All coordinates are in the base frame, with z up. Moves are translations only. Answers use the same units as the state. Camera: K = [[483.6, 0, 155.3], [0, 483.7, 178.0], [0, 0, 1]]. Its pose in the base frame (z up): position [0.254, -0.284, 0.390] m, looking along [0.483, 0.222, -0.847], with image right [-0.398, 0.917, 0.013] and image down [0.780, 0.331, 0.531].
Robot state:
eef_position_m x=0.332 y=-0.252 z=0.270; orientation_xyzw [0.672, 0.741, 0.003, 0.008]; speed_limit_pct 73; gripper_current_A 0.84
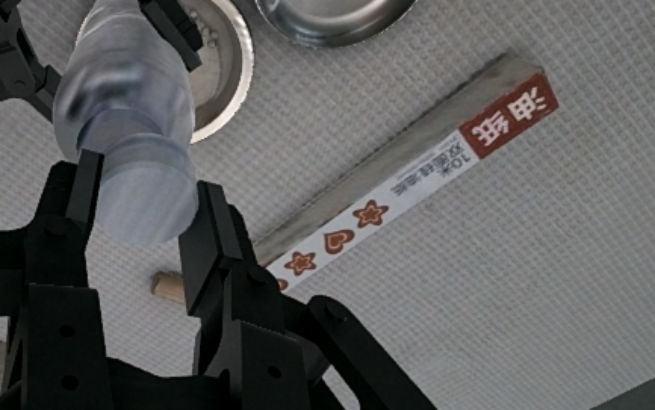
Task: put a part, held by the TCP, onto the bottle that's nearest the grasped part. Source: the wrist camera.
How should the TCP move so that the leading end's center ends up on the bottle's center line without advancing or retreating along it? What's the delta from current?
x=0.003 y=-0.008 z=0.000
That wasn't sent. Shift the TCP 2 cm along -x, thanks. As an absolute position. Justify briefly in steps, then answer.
Now at x=0.332 y=-0.252 z=0.270
Move by x=-0.020 y=0.000 z=0.000
x: 0.332 - 0.020 = 0.312
y: -0.252 + 0.000 = -0.252
z: 0.270 + 0.000 = 0.270
Final answer: x=0.312 y=-0.252 z=0.270
